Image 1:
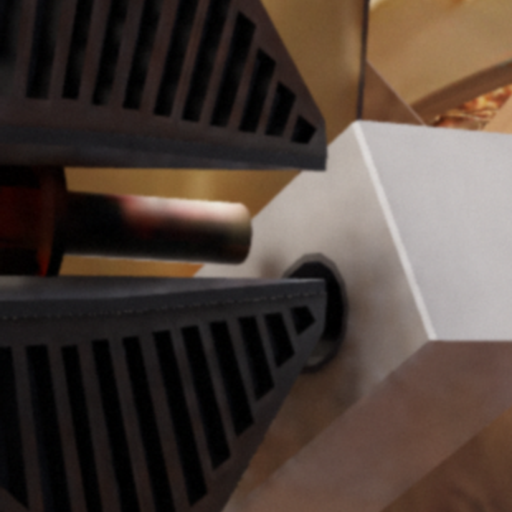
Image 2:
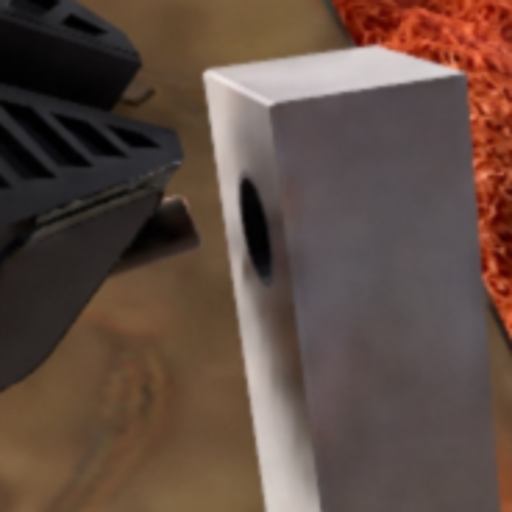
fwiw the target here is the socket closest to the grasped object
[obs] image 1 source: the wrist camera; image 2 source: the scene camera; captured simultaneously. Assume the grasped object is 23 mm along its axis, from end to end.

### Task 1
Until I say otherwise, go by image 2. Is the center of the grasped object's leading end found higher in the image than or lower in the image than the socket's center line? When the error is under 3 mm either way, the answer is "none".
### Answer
none

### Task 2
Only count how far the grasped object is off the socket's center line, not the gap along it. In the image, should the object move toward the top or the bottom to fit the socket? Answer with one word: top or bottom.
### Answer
bottom

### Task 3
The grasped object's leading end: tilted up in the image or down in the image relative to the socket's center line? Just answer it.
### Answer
Up

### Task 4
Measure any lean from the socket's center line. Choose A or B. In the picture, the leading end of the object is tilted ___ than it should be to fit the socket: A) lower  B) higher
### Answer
B

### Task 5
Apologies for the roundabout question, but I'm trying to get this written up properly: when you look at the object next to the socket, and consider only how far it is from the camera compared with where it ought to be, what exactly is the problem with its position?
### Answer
It's too far from the camera

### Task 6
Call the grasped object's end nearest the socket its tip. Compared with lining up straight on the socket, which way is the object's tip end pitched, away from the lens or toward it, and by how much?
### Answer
Toward the lens, 11.6°

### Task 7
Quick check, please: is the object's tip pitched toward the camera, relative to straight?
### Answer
Yes

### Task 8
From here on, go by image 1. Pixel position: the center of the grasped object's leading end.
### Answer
(244, 235)

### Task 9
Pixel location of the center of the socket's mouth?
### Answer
(309, 313)

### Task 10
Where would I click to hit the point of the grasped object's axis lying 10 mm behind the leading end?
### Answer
(130, 230)

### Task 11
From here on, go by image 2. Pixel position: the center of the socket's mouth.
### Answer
(255, 228)

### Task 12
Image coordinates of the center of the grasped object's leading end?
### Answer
(193, 219)

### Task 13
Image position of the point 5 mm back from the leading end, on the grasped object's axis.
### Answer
(145, 238)

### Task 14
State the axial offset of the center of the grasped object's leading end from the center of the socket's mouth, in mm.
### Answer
3.9

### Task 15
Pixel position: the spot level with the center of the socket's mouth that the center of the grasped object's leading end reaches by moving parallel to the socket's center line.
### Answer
(231, 212)

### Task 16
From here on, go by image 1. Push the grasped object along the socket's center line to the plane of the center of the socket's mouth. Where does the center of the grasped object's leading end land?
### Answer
(281, 236)

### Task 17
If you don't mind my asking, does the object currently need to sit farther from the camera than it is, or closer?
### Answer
closer

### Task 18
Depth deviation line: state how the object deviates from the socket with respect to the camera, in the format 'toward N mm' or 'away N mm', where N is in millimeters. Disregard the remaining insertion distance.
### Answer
away 4.5 mm
